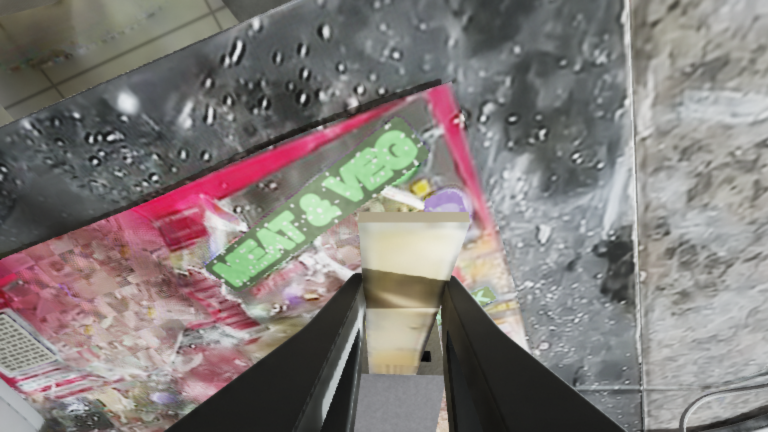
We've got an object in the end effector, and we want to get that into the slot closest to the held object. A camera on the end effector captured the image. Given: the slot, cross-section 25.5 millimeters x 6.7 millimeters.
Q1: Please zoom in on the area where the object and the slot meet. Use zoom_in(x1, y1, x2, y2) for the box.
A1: zoom_in(250, 152, 530, 432)
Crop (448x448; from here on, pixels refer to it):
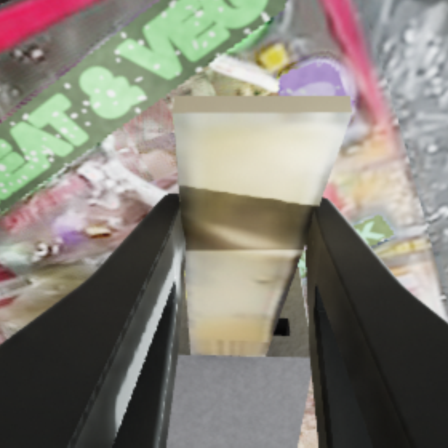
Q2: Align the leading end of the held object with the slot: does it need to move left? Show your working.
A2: Leading end at (228, 350), slot at (248, 326)
Gap along the axis ≈ 1.7 mm
Pushed straight in, it lands at (227, 354)
Its miss has a component of 17.5 px left
Scale that way ≈ 3.34 px/mm
Offset = 17.5 / 3.34 = 5.2 mm
So: no
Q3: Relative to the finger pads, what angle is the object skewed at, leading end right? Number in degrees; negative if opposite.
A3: -2
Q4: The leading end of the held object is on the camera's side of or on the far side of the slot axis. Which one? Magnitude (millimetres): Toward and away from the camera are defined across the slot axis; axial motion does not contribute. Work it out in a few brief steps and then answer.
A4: Leading end at (228, 350), slot at (248, 326)
Gap along the axis ≈ 1.7 mm
Pushed straight in, it lands at (227, 354)
Its miss has a component of 30.8 px towards the camera
Scale that way ≈ 2.77 px/mm
Offset = 30.8 / 2.77 = 11.1 mm
So: camera's side, 11.1 mm
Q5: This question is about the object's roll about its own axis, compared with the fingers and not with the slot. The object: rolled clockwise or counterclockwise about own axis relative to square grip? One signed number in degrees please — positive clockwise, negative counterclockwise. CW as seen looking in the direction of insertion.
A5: -1
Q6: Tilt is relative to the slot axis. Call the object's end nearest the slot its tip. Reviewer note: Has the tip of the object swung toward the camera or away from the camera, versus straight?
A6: The tip has swung 25° away from the camera.
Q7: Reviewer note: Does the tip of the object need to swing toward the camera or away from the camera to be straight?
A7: The tip needs to swing 25° toward the camera.
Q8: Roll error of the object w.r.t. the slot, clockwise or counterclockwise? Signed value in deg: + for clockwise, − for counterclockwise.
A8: 1
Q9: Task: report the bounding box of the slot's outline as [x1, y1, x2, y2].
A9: [206, 316, 290, 336]
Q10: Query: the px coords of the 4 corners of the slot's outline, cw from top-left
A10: (206, 316), (288, 318), (290, 336), (206, 334)
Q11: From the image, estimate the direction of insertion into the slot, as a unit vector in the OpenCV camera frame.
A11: [-0.04, 0.85, 0.52]
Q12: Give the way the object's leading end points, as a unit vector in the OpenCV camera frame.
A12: [-0.01, 0.56, 0.83]
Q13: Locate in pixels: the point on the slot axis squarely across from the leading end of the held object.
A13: (248, 322)
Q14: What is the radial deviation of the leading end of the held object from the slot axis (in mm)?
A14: 12.3 mm
